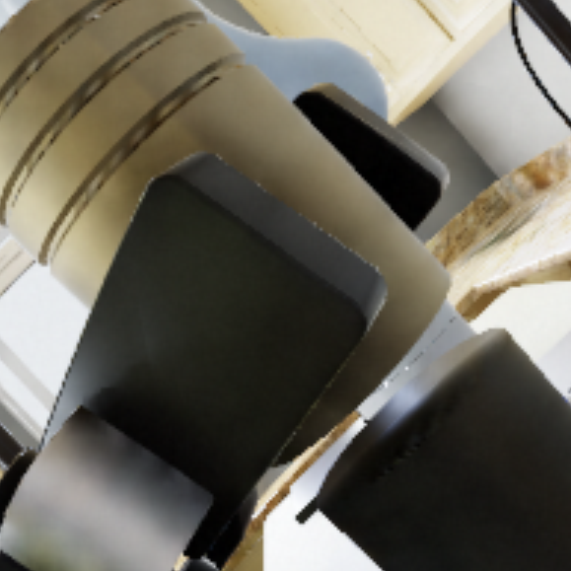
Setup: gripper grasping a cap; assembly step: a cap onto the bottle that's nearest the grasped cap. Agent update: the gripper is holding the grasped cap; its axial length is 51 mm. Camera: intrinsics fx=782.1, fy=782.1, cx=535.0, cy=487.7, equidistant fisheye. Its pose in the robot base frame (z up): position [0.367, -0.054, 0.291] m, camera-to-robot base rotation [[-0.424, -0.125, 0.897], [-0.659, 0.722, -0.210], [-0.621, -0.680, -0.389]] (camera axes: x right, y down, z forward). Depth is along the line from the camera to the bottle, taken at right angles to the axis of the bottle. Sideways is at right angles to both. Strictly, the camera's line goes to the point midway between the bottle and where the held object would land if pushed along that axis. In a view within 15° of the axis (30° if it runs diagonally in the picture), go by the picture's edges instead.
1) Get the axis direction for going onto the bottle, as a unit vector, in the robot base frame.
[0.00, 0.00, -1.00]

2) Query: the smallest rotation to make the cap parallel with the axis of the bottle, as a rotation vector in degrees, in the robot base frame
[3, 4, 0]

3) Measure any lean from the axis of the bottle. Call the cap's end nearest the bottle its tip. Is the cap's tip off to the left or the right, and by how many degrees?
The right, 3°

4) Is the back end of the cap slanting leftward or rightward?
It slants leftward.

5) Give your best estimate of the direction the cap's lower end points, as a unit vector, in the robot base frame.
[0.07, -0.06, -1.00]

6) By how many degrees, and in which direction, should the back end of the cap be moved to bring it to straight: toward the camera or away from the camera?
4°, away from the camera

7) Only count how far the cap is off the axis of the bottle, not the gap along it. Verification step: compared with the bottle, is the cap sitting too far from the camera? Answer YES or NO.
YES

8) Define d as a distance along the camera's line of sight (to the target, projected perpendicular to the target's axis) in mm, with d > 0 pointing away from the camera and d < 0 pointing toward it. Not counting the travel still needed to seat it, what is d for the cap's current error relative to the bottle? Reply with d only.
3.7

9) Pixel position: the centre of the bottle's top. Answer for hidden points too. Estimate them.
[407, 415]

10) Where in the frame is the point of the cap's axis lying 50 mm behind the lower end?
[46, 63]

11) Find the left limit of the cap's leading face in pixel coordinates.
[265, 463]

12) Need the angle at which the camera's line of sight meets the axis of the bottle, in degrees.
77°

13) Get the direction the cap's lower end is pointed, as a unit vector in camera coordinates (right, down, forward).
[0.63, 0.63, 0.46]

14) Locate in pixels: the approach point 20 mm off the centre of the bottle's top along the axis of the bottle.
[284, 282]

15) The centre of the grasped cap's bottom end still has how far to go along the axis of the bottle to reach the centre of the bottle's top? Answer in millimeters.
7.5 mm

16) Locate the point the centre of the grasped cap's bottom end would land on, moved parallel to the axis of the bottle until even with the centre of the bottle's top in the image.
[399, 413]
